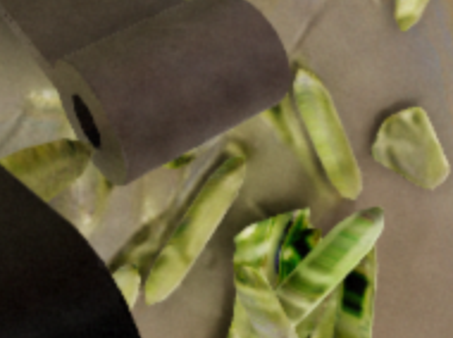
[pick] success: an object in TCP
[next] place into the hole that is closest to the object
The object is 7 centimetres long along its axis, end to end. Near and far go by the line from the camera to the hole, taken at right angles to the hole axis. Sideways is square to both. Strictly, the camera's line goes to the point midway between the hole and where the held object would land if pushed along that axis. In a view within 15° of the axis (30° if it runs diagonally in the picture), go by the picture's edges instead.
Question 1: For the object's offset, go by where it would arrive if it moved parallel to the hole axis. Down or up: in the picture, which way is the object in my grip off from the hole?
down

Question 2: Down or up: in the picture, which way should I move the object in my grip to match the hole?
up

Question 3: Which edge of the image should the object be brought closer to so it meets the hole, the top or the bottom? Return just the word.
top

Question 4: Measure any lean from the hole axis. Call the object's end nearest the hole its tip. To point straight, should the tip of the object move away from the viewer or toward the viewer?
away

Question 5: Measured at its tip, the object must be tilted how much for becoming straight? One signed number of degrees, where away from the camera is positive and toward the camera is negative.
+5°

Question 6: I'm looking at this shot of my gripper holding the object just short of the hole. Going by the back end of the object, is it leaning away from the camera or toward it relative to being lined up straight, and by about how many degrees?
Away from the camera, 5°
